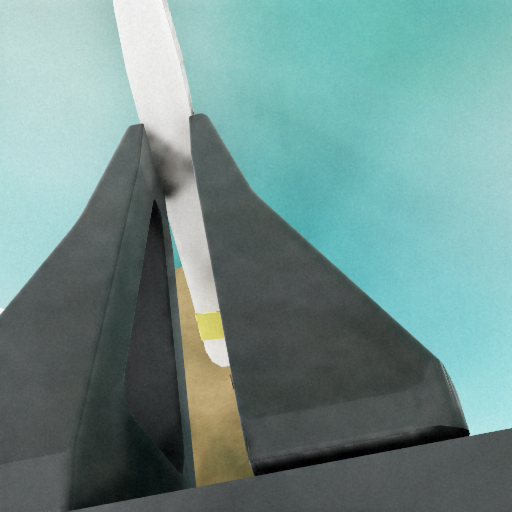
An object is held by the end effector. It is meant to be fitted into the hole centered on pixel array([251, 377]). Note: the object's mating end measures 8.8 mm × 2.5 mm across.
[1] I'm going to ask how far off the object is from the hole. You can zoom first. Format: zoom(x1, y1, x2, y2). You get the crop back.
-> zoom(170, 280, 310, 420)
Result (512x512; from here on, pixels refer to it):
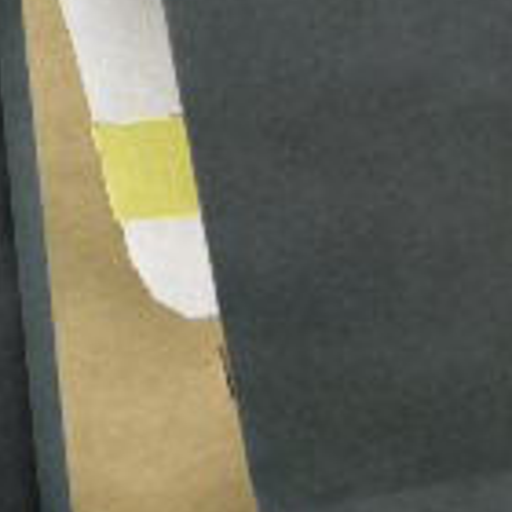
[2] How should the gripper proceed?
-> Swing the object's back end 3° towards the camera, pivoting on its leading end. Twist it 6° counterclockwise, as seen from its back end. Shift the object 5 mm right and 5 mm towards the camera. Then slide it straight in.
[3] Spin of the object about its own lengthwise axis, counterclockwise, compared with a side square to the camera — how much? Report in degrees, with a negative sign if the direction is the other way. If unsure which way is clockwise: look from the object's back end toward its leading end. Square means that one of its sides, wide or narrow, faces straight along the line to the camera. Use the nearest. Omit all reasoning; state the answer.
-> -12
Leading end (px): [205, 304]
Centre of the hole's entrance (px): [298, 357]
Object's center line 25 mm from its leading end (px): [137, 36]
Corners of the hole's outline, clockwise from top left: [216, 346], [372, 315], [382, 369], [223, 401]
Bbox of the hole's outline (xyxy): [216, 315, 382, 401]
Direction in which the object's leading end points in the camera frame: [0.14, 0.79, 0.60]
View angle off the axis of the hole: 39°
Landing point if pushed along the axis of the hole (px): [210, 320]
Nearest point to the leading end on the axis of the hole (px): [294, 341]
